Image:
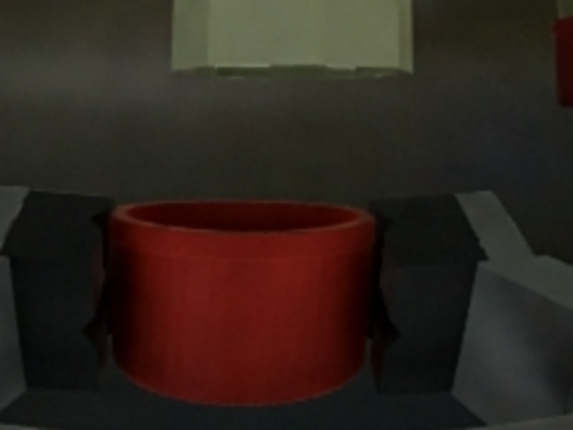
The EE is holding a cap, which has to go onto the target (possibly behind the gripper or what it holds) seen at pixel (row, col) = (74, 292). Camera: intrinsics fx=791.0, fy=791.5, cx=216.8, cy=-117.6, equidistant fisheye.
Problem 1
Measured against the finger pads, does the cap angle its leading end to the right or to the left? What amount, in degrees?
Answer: 0°
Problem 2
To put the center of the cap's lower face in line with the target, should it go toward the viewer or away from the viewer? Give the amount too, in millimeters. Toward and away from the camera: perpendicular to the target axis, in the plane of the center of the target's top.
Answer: Unclear from this view: somewhere between 16.0 mm toward and 1.0 mm toward. I'd look again from closer, or from another side.
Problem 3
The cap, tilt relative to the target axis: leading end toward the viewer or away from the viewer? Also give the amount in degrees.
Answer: 1° toward
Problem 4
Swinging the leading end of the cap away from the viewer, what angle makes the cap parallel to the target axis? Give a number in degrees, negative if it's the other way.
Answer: 1
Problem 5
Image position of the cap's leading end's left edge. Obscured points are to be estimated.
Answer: (109, 209)
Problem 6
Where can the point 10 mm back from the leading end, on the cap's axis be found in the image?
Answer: (240, 296)
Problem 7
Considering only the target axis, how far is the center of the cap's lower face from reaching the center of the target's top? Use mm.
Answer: 16.0 mm
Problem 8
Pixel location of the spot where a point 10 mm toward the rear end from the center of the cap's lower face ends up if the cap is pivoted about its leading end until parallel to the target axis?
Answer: (239, 297)
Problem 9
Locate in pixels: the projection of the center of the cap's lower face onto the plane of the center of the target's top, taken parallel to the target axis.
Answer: (245, 78)
